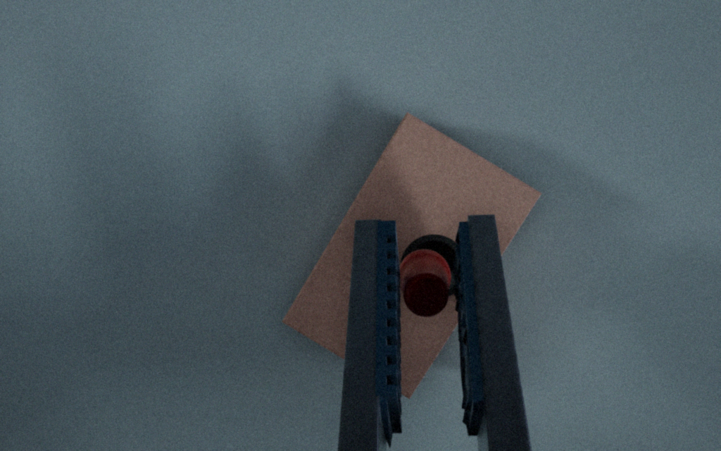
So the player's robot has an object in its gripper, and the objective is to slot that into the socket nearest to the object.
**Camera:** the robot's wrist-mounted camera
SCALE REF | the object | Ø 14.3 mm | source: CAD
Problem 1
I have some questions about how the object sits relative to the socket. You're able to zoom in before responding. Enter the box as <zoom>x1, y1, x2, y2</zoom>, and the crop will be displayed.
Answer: <zoom>370, 230, 490, 350</zoom>
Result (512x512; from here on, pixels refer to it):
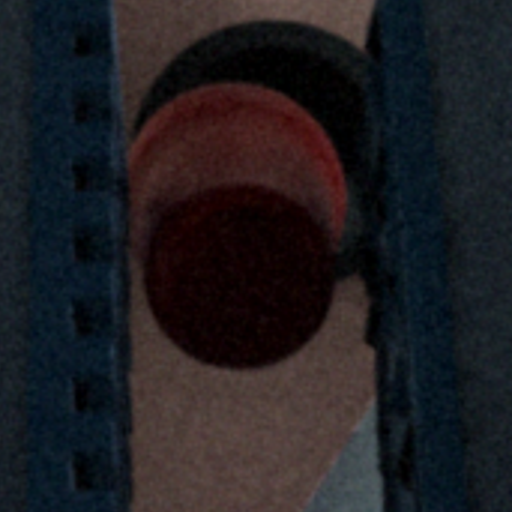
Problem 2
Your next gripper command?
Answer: Tilt the object's rear end 2° toward the bottom of the picture, pivoting on its leading end. Move the object 2.9 mm right and 0.6 mm toward the top of the picture. Then slide it straight in.
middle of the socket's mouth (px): (272, 160)
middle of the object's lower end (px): (232, 190)
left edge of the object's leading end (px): (122, 188)
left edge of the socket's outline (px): (156, 158)
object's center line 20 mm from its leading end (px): (236, 241)
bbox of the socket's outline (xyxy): [156, 46, 387, 272]
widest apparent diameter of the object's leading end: 220 px
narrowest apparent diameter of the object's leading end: 215 px
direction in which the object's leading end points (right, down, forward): [0.09, -0.07, 0.99]
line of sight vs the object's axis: 8°
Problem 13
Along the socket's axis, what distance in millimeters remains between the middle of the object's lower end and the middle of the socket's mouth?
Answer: Unclear when looking along the axis: probably 0 to 17 mm. A side view would help.
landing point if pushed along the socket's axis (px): (228, 168)
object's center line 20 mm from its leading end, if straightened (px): (243, 256)
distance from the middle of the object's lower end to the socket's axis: 3.0 mm
